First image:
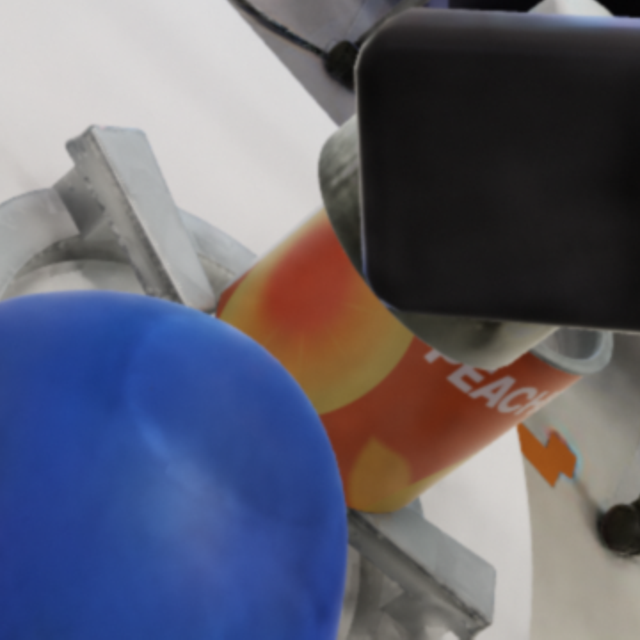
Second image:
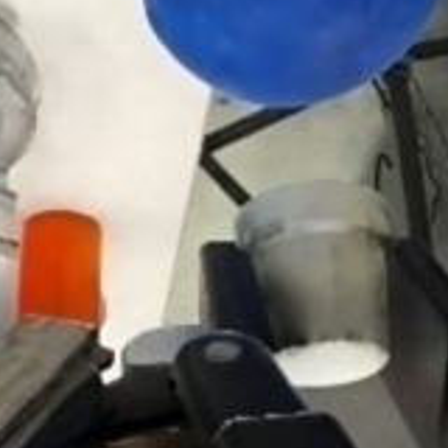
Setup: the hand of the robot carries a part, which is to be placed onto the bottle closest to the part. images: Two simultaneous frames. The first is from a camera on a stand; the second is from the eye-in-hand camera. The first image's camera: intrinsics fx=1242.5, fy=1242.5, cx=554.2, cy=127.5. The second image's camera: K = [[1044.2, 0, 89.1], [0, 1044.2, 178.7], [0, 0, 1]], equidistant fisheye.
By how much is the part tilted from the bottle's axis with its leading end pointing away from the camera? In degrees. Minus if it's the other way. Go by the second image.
-1
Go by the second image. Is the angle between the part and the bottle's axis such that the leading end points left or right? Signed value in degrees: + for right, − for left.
-1
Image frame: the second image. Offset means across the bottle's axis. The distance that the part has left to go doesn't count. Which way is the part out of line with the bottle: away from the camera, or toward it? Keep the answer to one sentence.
It is out of line away from the camera.
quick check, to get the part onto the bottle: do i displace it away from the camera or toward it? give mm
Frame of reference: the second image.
toward the camera, 5.3 mm
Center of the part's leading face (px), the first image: [422, 247]
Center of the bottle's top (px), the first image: [279, 440]
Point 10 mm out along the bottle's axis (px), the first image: [355, 382]
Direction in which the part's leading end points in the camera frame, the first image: [-0.75, 0.59, 0.30]
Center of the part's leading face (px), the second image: [312, 218]
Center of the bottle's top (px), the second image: [315, 79]
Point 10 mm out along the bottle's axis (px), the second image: [320, 129]
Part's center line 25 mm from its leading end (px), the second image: [325, 367]
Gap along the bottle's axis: 23.2 mm
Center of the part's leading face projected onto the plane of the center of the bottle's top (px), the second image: [300, 99]
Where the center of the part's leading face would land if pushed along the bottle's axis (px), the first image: [242, 387]
